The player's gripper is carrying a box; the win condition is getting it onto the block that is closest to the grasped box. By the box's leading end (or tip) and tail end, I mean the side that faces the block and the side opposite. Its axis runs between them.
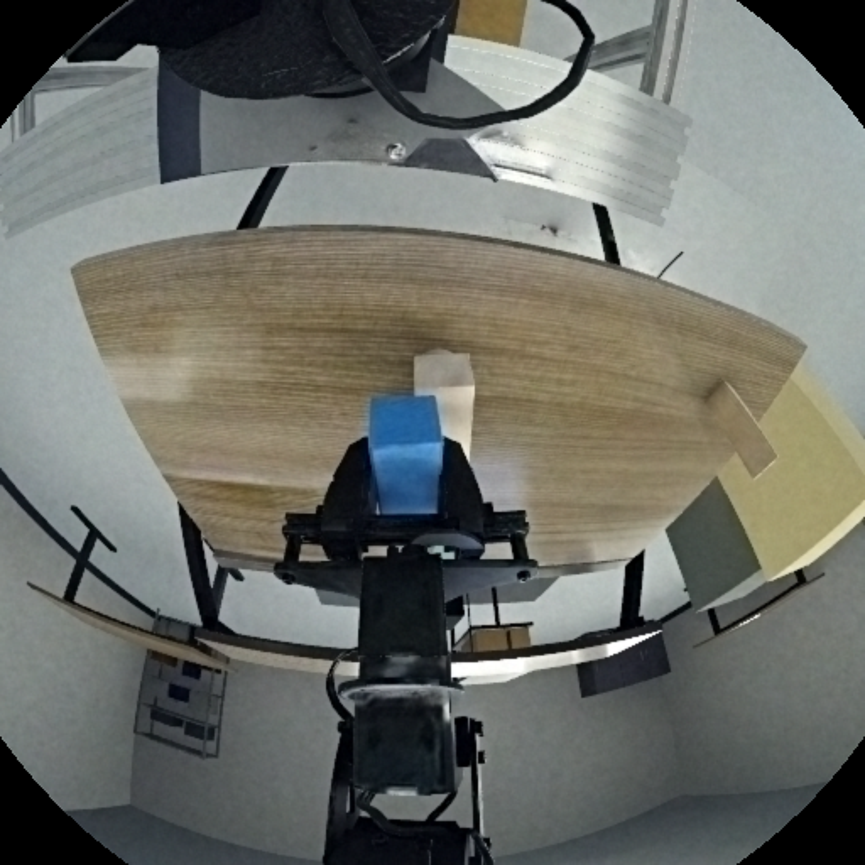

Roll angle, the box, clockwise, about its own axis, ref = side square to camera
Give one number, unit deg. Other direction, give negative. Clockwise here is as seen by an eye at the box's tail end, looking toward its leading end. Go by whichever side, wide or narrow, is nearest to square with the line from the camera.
-2

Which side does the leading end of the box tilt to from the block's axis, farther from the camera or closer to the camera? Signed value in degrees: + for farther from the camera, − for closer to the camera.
0

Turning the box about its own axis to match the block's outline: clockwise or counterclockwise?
Counterclockwise

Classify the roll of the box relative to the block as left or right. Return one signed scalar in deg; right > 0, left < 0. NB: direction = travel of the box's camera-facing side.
3

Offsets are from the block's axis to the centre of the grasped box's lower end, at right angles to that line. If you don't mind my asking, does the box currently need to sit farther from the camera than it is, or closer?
farther

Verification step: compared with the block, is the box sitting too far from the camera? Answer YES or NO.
NO

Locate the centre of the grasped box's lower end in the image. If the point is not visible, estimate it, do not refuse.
(405, 442)

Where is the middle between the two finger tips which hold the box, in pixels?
(406, 454)

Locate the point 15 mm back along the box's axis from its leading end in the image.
(405, 465)

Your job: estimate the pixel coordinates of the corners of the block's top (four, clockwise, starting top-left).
(413, 388), (475, 385), (469, 467), (419, 469)

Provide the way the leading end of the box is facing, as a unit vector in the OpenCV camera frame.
[-0.05, -0.71, 0.70]

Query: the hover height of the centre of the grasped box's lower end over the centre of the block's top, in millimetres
16.2

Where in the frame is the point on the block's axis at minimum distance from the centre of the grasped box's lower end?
(446, 454)

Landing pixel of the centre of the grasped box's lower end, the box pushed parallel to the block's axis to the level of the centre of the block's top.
(405, 419)
